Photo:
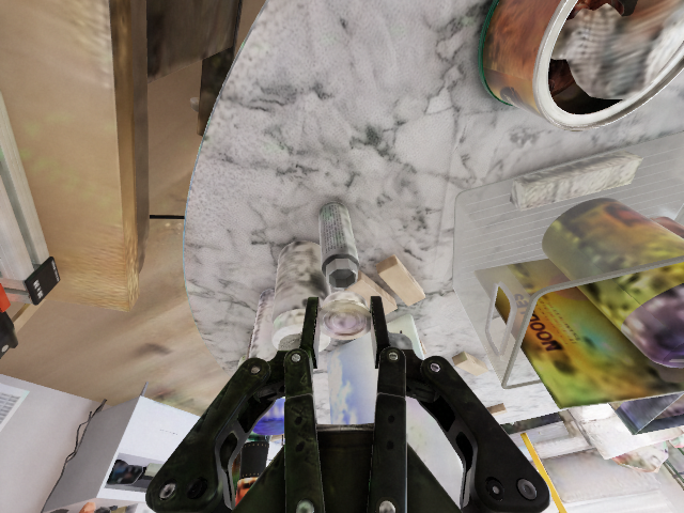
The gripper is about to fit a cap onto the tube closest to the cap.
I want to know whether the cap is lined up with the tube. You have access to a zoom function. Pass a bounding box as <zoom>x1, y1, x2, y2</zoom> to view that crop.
<zoom>280, 260, 390, 370</zoom>
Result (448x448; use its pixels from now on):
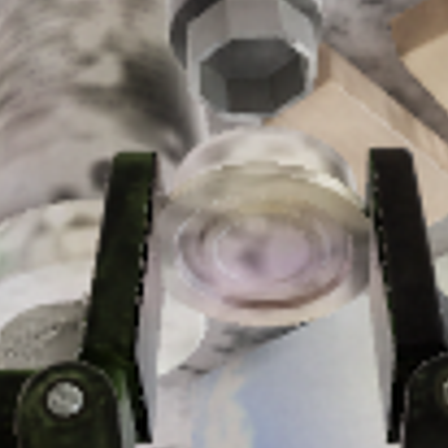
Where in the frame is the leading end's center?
[265, 189]
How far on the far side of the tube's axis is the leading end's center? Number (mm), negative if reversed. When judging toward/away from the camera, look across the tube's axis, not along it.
-1.6
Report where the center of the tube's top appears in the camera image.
[253, 77]
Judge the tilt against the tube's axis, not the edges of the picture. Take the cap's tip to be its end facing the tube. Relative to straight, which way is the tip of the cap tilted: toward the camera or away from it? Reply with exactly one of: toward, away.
away
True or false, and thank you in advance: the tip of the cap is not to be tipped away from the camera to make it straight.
True
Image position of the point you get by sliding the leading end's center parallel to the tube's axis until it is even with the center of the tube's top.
[249, 71]
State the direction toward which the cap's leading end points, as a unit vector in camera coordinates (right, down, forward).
[0.03, -0.61, 0.79]
